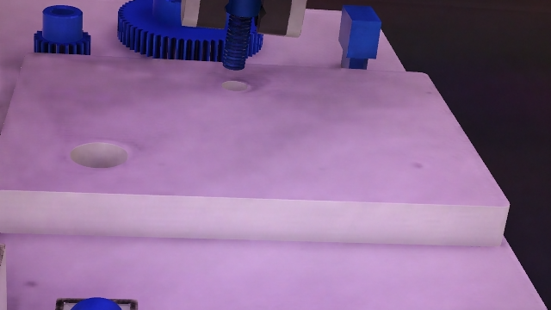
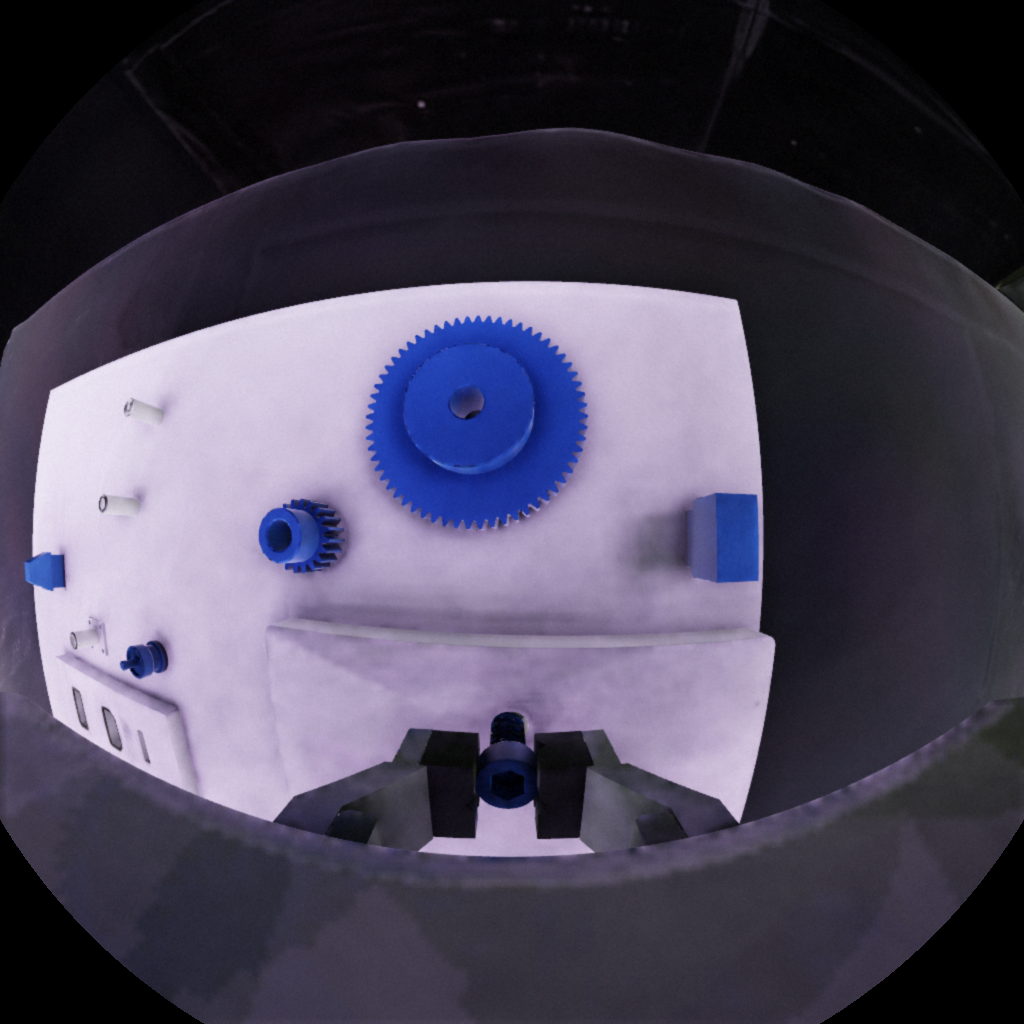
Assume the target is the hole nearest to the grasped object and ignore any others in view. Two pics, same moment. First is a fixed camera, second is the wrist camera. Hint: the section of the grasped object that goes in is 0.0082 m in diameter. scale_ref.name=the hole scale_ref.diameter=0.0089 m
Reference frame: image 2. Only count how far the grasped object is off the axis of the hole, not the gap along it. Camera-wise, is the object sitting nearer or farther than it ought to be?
nearer
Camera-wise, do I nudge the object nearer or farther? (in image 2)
farther
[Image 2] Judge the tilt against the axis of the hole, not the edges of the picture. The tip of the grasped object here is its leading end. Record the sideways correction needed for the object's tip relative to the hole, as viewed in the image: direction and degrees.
Right, 3.2°
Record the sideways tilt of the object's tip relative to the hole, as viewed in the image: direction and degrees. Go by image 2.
Left, 3.2°
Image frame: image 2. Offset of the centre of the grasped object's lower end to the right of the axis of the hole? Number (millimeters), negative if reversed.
-1.1
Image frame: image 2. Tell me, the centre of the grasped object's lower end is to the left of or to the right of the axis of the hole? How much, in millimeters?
left, 1.1 mm
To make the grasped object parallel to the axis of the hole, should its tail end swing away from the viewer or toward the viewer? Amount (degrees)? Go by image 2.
toward, 0.8 degrees
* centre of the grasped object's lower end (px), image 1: [233, 65]
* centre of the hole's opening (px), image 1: [234, 85]
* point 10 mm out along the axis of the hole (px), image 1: [236, 59]
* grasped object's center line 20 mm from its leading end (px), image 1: [241, 12]
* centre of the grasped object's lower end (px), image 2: [507, 725]
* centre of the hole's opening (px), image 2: [511, 726]
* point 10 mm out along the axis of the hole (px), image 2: [509, 743]
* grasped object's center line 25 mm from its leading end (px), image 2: [506, 779]
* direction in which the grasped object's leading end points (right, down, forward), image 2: [0.00, 0.05, 1.00]
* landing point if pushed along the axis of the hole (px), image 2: [508, 715]
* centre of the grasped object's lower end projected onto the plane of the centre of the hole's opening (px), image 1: [231, 81]
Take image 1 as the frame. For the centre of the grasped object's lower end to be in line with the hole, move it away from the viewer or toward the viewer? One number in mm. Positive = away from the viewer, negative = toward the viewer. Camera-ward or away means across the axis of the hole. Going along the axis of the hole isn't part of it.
-3.4
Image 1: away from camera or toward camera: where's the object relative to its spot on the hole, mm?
away from camera, 3.4 mm
